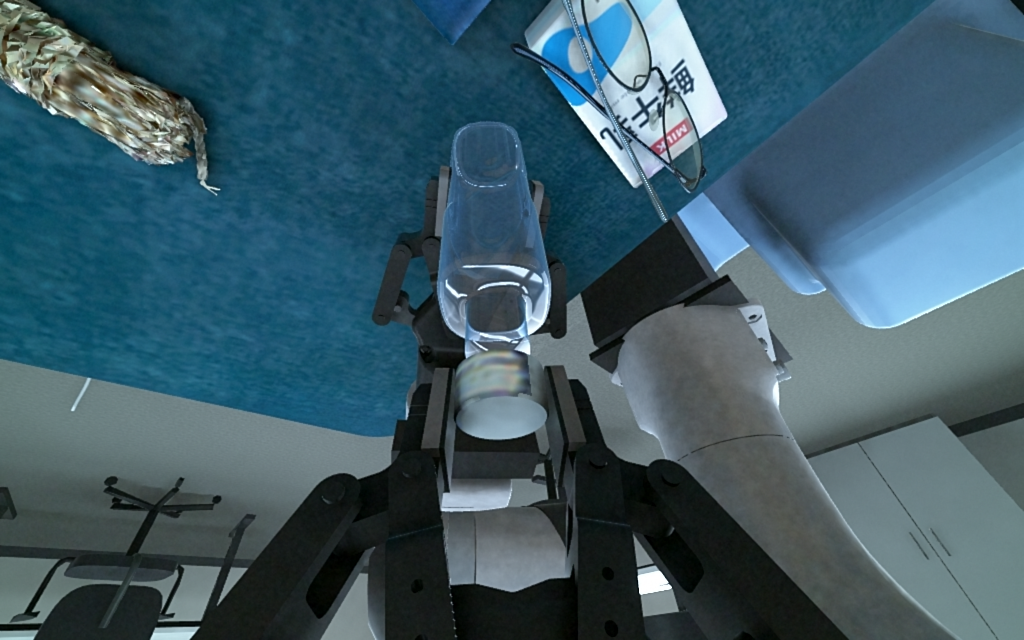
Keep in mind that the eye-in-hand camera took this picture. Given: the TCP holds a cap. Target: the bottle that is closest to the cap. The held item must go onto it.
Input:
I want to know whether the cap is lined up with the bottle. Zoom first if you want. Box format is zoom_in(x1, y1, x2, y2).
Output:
zoom_in(430, 310, 570, 450)
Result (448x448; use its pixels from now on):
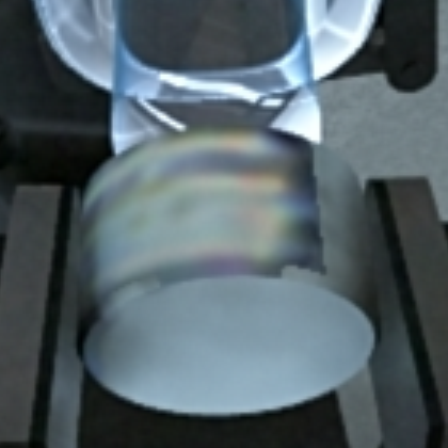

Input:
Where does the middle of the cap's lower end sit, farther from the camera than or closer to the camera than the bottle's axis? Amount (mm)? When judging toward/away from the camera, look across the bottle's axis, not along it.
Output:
farther, 3 mm

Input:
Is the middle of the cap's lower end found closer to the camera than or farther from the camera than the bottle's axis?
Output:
farther

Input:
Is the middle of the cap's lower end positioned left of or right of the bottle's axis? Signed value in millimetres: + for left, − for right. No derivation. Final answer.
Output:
0
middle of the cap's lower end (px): (223, 210)
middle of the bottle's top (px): (217, 140)
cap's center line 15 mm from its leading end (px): (229, 325)
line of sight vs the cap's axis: 57°
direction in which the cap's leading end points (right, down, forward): [-0.07, -0.75, 0.65]
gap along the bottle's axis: 8 mm
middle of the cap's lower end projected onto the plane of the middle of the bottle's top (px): (220, 154)
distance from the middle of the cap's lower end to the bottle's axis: 3 mm
